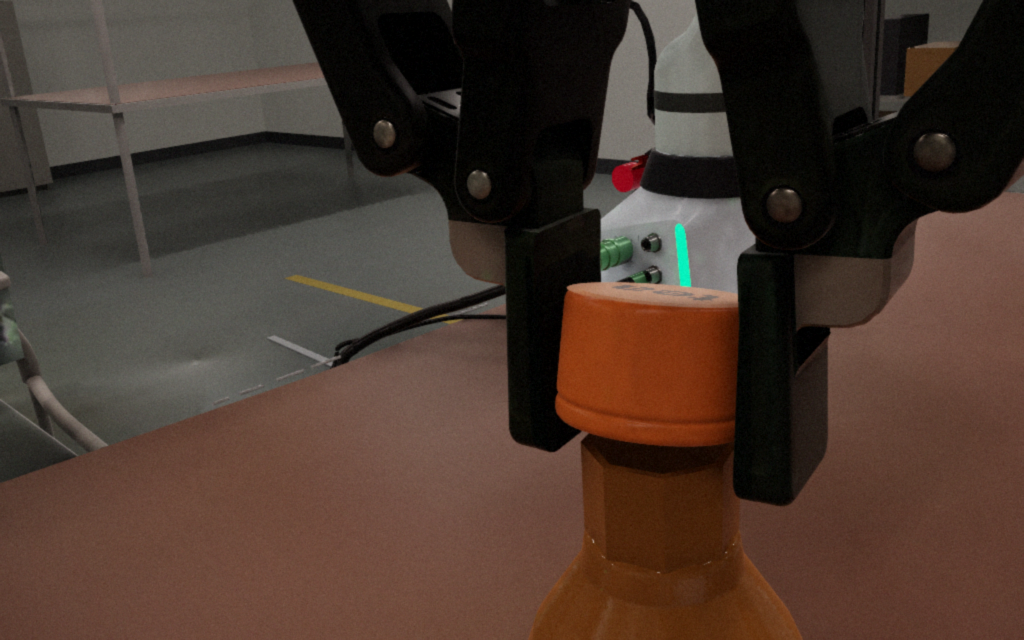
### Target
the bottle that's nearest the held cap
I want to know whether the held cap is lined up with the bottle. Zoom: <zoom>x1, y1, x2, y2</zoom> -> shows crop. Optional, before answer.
<zoom>500, 190, 860, 550</zoom>
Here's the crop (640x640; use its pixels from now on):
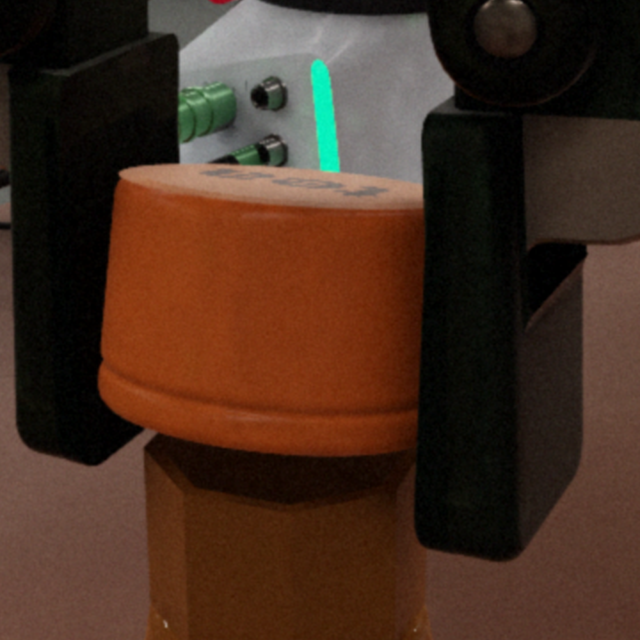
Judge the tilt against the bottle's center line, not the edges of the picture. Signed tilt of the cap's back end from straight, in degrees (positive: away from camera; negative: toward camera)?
+11°
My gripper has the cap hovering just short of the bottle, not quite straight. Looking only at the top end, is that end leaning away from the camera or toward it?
Away from the camera.
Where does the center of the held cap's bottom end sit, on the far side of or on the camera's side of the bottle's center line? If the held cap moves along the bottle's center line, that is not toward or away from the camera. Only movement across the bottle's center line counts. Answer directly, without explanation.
Camera's side
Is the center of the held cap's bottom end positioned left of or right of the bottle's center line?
Left
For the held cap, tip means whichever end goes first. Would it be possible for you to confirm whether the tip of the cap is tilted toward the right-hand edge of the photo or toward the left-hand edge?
It is tilted toward the left-hand edge.
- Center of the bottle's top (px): (283, 445)
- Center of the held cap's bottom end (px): (269, 411)
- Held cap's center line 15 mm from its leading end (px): (282, 248)
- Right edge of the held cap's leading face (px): (445, 427)
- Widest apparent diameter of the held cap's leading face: 350 px
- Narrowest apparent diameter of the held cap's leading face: 84 px
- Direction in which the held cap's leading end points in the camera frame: [-0.06, 0.99, 0.15]
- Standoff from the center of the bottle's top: 4.5 mm
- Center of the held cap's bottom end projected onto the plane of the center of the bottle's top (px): (270, 456)
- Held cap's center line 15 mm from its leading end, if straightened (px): (266, 255)
